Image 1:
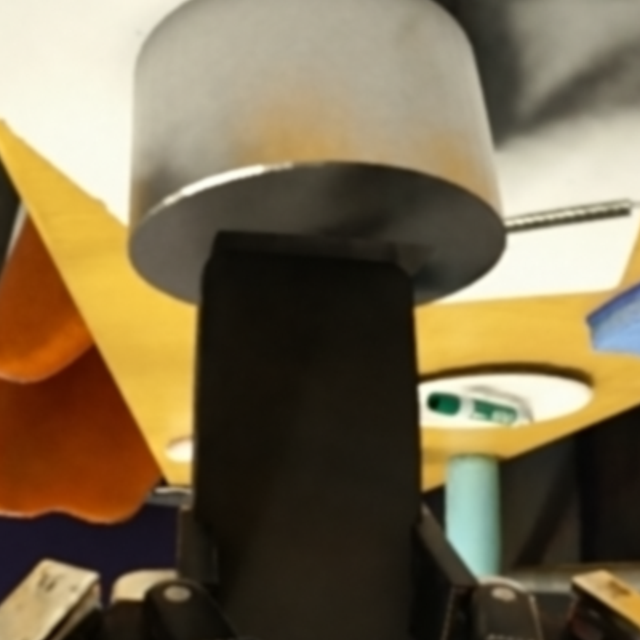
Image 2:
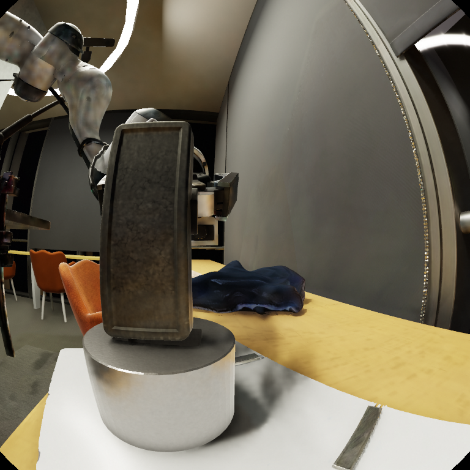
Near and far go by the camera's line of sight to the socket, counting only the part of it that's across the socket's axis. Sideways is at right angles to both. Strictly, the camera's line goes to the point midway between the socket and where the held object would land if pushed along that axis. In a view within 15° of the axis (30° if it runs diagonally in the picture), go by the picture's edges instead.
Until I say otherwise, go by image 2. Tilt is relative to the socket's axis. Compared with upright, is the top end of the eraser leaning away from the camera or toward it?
away

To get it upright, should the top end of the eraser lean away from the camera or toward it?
toward

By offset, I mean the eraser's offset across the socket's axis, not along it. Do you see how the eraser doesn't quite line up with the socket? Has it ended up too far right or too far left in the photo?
It's ended up too far left.

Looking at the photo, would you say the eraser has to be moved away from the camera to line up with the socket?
Yes

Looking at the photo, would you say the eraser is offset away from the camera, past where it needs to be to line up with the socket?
No
